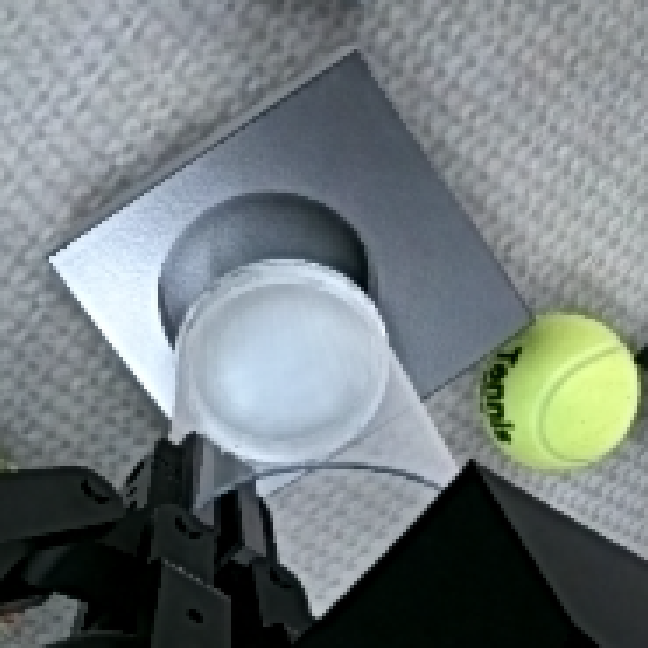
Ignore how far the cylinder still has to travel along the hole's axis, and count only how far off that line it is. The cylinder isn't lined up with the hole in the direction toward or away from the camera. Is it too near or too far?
Too far
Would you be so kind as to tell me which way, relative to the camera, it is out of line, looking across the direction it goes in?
Away from the camera
